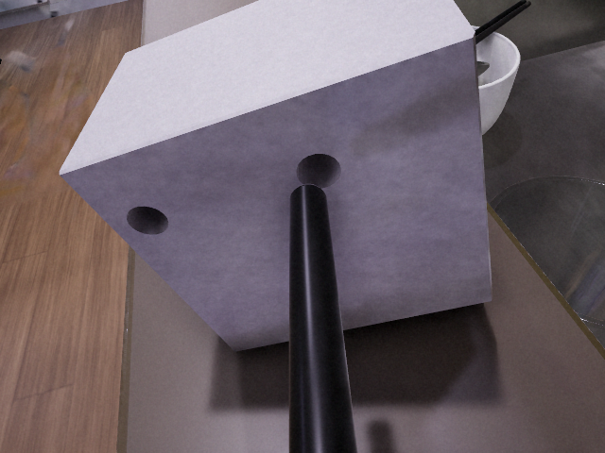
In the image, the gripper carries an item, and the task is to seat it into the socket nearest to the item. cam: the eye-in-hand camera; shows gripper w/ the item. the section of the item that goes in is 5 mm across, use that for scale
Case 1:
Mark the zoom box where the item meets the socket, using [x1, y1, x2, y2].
[130, 100, 470, 440]
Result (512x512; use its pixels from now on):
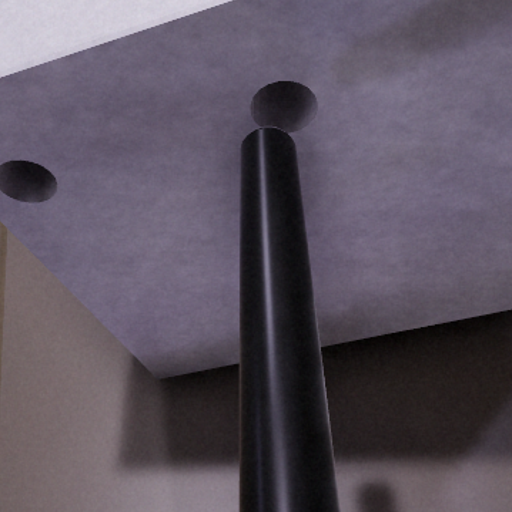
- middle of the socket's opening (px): (283, 108)
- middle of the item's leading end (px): (267, 142)
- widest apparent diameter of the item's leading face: 55 px
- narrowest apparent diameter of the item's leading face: 43 px
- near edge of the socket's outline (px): (282, 80)
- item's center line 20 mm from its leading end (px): (279, 350)
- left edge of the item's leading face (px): (239, 144)
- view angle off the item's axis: 39°
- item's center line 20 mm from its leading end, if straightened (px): (277, 362)
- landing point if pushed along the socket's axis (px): (266, 108)
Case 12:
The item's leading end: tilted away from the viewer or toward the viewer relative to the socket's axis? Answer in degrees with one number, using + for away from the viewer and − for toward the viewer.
+4
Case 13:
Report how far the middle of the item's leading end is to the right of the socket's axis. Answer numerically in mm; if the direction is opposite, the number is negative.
-1.6
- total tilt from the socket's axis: 4°
